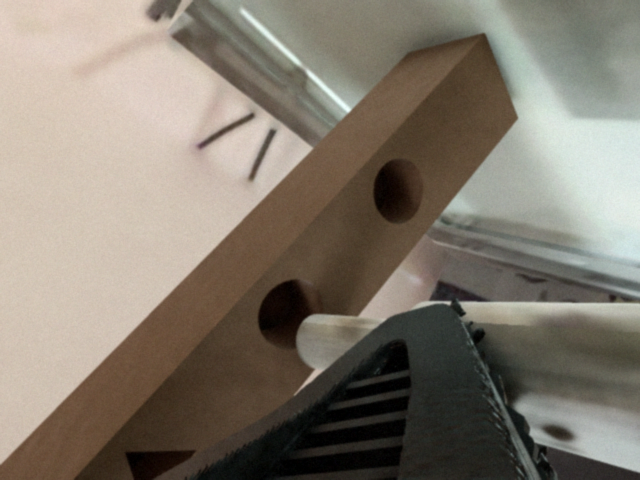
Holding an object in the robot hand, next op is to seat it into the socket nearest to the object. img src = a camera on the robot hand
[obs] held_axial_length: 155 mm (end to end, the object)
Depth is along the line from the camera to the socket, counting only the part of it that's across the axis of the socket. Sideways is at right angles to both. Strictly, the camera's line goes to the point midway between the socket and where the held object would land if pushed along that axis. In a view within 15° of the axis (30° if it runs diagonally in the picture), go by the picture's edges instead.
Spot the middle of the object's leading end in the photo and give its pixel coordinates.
(317, 341)

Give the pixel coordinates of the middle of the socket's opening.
(292, 315)

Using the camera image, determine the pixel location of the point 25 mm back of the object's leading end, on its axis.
(374, 348)

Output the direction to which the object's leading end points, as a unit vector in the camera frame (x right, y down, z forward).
[-0.59, 0.10, 0.80]

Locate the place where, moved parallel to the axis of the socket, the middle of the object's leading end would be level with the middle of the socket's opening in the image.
(307, 335)

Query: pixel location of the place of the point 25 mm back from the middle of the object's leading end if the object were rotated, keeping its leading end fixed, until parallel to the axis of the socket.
(370, 374)

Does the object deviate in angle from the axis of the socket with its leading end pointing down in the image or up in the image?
Down

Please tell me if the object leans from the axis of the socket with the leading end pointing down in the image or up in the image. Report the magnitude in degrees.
14° down

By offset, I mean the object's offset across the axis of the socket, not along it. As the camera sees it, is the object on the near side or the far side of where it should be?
the far side

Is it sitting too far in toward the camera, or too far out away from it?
Too far out away from it
